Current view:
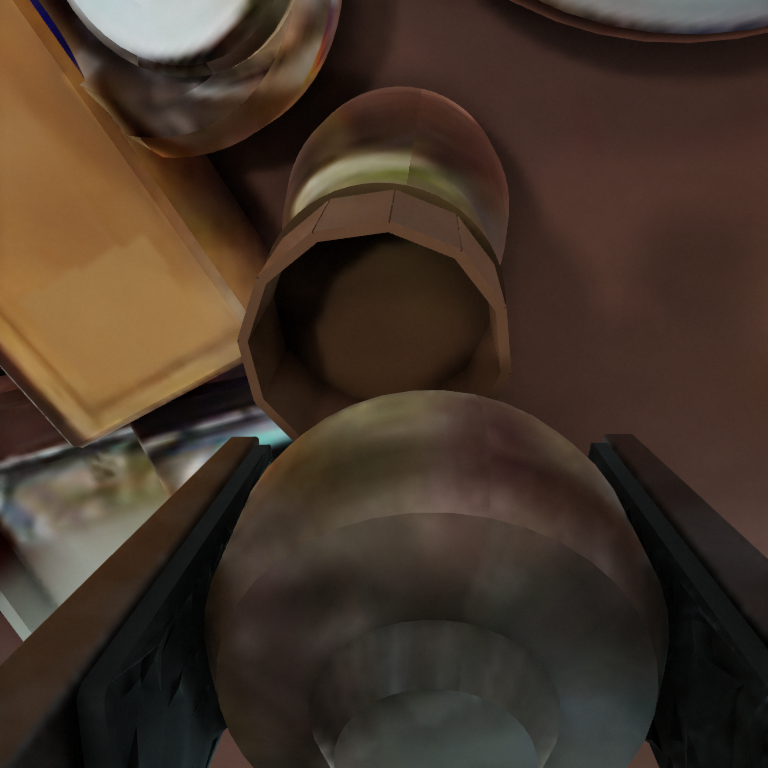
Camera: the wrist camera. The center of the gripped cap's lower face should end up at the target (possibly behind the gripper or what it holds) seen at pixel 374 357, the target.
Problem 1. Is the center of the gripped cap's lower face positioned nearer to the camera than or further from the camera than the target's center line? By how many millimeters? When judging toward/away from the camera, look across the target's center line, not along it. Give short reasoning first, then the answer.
Leading end at (429, 555), target at (374, 357)
Gap along the axis ≈ 23.2 mm
Pushed straight on, it lands at (429, 442)
Its miss has a component of 81.7 px further from the camera
Scale that way ≈ 6.29 px/mm
Offset = 81.7 / 6.29 = 13.0 mm
Final answer: Further, 13.0 mm

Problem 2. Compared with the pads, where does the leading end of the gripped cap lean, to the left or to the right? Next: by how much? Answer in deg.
0 degrees

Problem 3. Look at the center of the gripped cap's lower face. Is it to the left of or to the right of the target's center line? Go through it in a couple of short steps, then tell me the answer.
Leading end at (429, 555), target at (374, 357)
Gap along the axis ≈ 23.2 mm
Pushed straight on, it lands at (429, 442)
Its miss has a component of 60.3 px to the right
Scale that way ≈ 7.24 px/mm
Offset = 60.3 / 7.24 = 8.3 mm
Final answer: Right

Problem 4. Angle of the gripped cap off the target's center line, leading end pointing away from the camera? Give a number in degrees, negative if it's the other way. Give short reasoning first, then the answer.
If it were straight, the gripped cap would be seen about 42° from end-on
It's seen about 37° from end-on
Its back end leans 42 - 37 = 5° nearer to the camera, so its leading end points further from the camera
Final answer: 5

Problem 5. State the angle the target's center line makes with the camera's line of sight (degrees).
26 degrees

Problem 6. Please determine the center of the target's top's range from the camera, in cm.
9.1 cm

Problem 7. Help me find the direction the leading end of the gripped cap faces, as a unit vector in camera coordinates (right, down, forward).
[0.05, -0.38, 0.92]

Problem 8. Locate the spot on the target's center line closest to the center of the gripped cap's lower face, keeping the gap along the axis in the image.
(359, 454)
